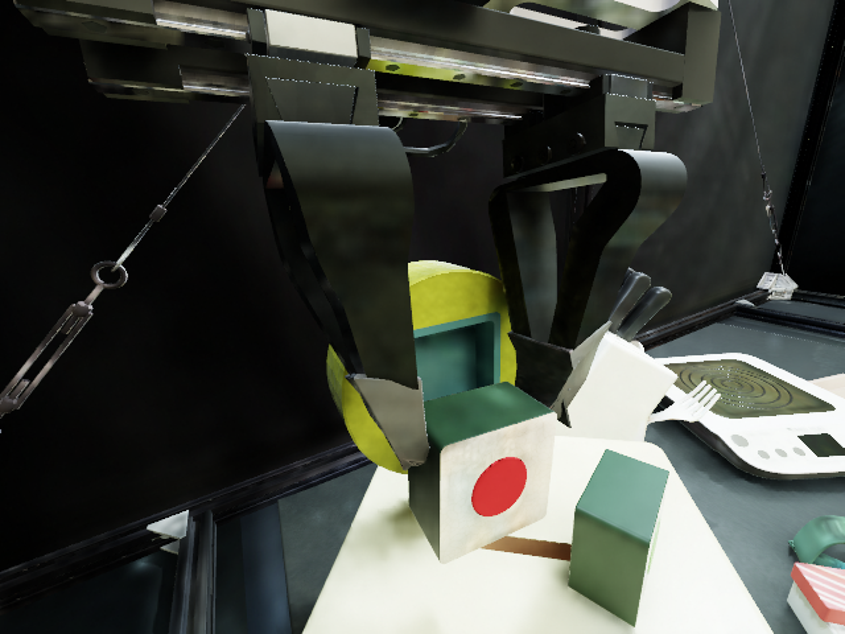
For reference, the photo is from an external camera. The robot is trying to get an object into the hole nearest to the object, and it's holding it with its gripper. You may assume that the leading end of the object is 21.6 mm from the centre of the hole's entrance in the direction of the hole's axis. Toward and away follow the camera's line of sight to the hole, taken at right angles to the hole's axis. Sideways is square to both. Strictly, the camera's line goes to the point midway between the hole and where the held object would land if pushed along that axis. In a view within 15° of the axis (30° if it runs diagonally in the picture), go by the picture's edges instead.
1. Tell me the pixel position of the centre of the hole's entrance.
(451, 379)
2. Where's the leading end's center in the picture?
(459, 443)
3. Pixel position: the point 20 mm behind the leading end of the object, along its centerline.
(497, 483)
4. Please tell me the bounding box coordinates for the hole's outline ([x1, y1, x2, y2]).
[398, 319, 494, 439]
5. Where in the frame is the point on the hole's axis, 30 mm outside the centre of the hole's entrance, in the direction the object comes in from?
(500, 419)
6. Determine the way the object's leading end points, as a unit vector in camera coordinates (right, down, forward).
[-0.43, -0.25, 0.87]
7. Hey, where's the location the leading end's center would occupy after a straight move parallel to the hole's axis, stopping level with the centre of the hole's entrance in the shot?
(429, 410)
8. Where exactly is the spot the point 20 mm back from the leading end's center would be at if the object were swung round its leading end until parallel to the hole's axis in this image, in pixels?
(497, 484)
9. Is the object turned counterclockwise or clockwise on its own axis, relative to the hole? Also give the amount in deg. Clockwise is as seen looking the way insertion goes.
clockwise, 3°
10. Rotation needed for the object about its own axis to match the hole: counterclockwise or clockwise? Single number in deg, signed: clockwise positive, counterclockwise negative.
-3
